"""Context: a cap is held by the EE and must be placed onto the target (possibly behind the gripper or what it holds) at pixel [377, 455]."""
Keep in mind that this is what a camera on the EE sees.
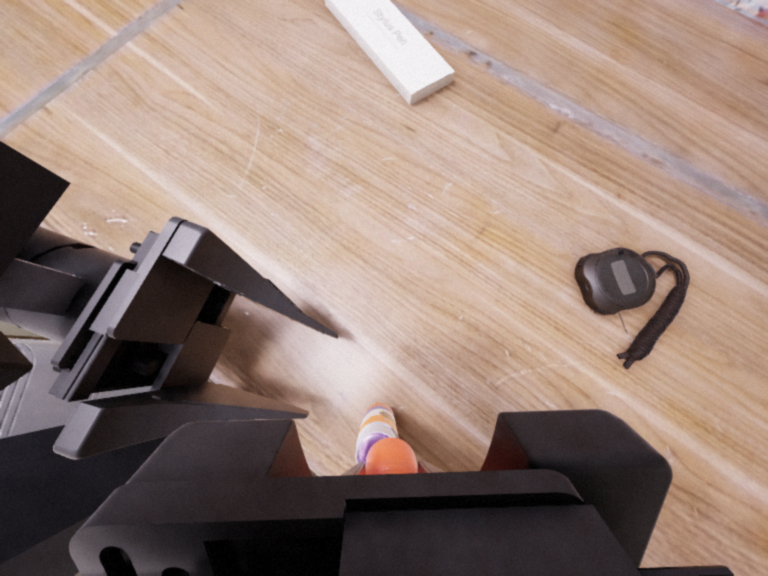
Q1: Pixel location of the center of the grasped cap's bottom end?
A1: [390, 462]
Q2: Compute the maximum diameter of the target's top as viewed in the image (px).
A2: 49
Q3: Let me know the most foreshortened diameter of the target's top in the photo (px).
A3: 44
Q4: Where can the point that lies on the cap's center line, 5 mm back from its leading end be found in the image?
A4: [391, 468]
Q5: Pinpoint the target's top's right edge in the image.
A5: [399, 454]
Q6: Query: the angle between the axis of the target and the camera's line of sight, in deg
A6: 17.0
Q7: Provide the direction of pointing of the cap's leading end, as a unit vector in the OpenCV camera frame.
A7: [0.00, 0.01, 1.00]
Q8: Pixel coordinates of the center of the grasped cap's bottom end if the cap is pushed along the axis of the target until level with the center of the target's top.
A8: [390, 459]
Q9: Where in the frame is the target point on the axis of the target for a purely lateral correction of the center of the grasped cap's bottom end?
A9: [377, 458]
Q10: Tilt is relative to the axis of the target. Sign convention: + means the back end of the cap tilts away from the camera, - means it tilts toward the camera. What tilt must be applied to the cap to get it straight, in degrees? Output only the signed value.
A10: -12.8
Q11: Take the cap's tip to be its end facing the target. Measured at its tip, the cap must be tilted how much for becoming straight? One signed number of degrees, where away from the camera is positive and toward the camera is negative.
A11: +12.8°
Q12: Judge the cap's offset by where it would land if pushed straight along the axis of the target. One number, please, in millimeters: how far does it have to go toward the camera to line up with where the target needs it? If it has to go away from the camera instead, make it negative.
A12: +2.2 mm
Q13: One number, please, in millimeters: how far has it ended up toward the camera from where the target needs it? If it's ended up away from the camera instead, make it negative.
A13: -2.2 mm
